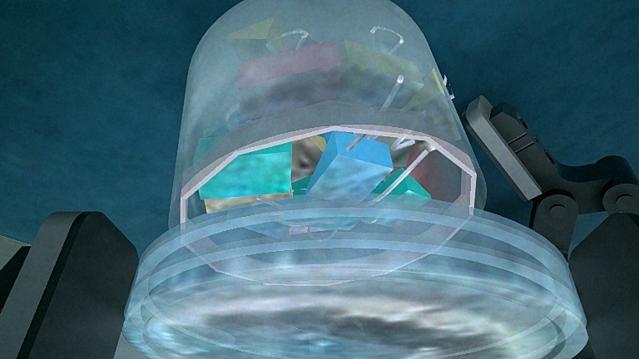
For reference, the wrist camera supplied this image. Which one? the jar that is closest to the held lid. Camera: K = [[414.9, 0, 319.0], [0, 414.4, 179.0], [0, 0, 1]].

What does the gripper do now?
Swing the held lid's rear end 8° right, pivoting on its leading end. Move the held lid 12 mm away from the camera. Then guide it straight on.
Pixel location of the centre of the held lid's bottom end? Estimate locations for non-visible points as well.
(346, 305)
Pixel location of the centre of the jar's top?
(329, 228)
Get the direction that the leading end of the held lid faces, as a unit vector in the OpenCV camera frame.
[0.03, -0.80, 0.59]
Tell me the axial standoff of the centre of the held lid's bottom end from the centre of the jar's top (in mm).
29 mm
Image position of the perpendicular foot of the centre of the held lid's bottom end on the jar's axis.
(341, 321)
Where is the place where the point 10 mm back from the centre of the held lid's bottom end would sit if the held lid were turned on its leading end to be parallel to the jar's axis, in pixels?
(352, 346)
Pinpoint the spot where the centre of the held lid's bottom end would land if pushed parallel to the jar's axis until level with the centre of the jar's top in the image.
(332, 208)
